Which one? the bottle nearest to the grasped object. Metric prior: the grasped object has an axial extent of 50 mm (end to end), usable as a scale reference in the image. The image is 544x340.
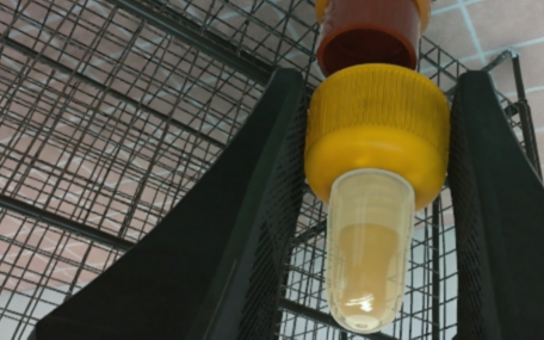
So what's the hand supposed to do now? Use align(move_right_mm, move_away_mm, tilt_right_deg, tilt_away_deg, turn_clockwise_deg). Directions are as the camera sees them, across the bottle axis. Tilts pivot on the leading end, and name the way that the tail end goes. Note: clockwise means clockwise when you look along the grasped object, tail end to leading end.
align(-4.1, -4.6, 0, 2, 0)
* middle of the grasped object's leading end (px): (379,113)
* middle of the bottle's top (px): (366,62)
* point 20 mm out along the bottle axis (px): (359,127)
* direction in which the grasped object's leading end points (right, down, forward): [0.09, -0.72, 0.69]
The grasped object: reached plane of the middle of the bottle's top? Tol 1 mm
no
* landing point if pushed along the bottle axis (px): (382,77)
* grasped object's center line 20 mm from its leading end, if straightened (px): (373,187)
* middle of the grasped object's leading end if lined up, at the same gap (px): (362,99)
